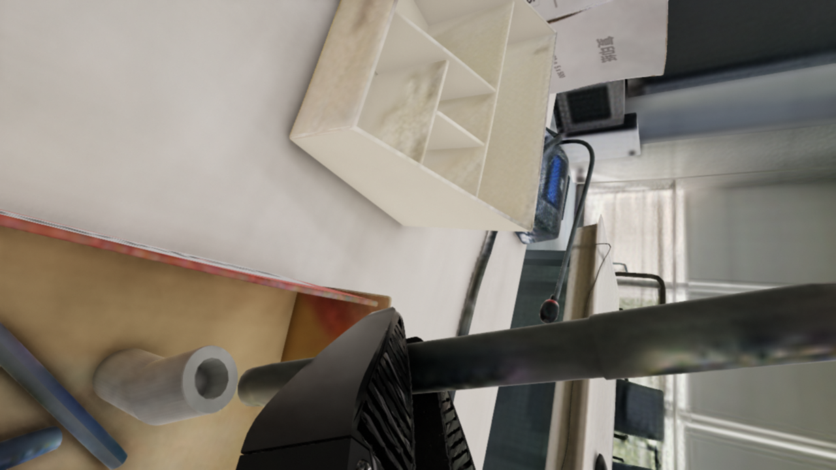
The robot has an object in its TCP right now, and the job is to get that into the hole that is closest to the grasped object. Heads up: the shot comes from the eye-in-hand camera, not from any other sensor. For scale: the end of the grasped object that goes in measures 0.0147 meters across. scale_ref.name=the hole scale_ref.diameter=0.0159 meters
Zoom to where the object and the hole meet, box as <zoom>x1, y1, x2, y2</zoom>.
<zoom>160, 300, 330, 470</zoom>
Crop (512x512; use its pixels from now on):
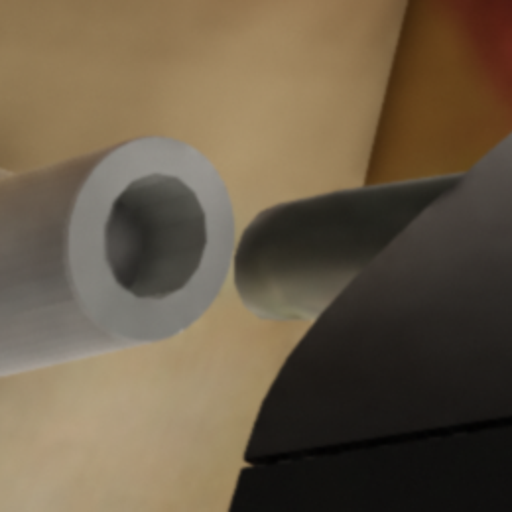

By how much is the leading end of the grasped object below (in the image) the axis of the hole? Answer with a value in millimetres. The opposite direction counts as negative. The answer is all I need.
6.7

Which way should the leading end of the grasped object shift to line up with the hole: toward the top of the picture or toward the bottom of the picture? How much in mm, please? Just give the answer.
Up, 6.7 mm

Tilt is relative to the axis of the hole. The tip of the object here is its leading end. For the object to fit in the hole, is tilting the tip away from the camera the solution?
No
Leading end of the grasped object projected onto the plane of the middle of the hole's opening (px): (153, 290)
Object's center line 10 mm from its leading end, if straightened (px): (334, 246)
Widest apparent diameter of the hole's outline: 125 px
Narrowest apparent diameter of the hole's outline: 100 px
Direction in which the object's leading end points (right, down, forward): [-0.89, 0.24, 0.39]
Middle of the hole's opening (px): (157, 235)
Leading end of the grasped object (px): (271, 262)

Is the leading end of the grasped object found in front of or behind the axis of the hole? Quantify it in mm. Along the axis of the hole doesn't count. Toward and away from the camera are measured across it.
In front, 1.4 mm

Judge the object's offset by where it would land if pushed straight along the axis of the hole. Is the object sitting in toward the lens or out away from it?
in

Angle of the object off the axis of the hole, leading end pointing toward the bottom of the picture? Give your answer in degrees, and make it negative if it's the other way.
-5
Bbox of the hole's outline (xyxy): [104, 174, 206, 298]
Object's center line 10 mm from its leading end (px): (330, 255)
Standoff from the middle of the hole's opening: 19.6 mm
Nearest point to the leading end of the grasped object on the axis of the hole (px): (272, 205)
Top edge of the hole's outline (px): (151, 173)
